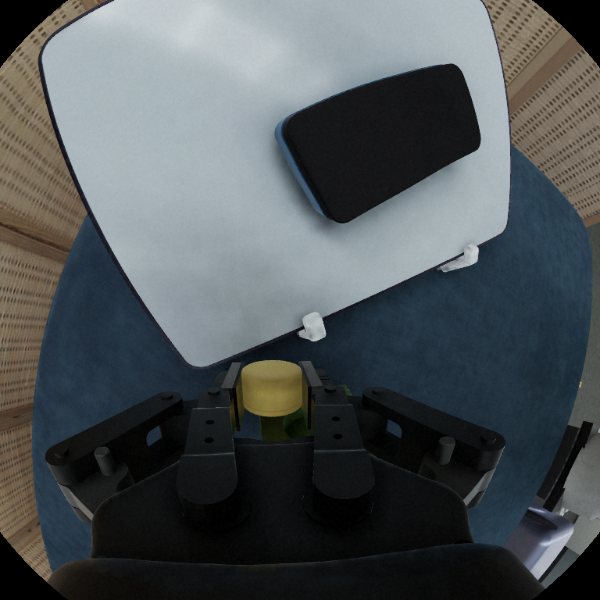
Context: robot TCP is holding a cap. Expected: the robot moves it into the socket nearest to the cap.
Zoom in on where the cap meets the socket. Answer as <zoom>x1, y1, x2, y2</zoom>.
<zoom>140, 320, 380, 560</zoom>
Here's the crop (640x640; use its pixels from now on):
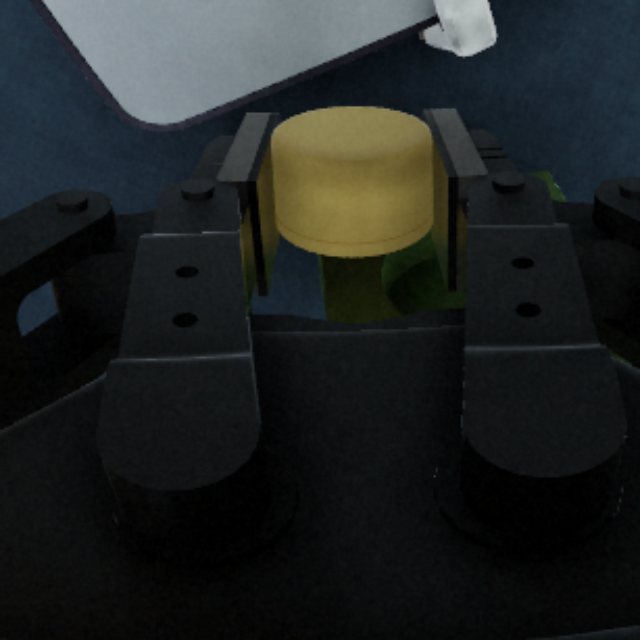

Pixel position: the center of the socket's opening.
(467, 272)

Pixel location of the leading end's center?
(354, 218)

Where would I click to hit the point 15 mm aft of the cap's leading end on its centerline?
(352, 148)

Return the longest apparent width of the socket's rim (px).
170 px

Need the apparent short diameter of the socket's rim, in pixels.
118 px

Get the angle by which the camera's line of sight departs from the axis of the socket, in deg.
44°

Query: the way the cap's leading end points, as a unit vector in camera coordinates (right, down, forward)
[0.00, 0.99, 0.10]

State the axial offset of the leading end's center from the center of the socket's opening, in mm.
10.6 mm

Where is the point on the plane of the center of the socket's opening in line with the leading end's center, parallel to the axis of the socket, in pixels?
(356, 256)

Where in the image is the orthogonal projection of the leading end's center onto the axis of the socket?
(469, 235)

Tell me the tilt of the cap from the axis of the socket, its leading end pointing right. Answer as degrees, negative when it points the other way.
1

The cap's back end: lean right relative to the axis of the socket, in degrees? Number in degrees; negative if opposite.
-1

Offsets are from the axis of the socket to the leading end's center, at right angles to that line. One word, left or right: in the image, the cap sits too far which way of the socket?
left

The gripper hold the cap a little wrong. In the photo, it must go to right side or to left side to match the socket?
Right side

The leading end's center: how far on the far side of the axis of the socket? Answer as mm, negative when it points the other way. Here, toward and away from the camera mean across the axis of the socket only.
4.7

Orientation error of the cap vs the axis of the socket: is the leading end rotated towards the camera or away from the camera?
Towards

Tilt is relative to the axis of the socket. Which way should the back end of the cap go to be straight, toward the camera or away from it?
Toward the camera, by 14°.
